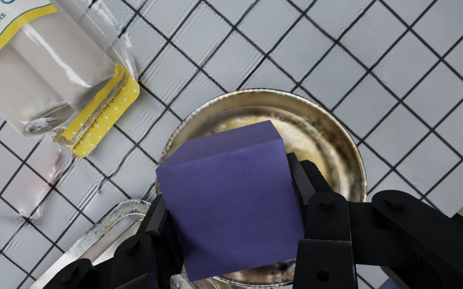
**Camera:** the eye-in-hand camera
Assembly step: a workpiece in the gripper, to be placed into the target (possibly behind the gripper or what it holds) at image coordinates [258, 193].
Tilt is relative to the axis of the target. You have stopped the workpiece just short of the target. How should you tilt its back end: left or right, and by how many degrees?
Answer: Left, 3°
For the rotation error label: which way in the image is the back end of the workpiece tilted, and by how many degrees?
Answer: Right, 3°
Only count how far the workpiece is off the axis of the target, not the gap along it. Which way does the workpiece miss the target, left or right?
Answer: left
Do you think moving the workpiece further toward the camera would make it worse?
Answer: Yes
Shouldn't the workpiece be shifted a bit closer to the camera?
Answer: No
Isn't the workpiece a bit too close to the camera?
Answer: Yes
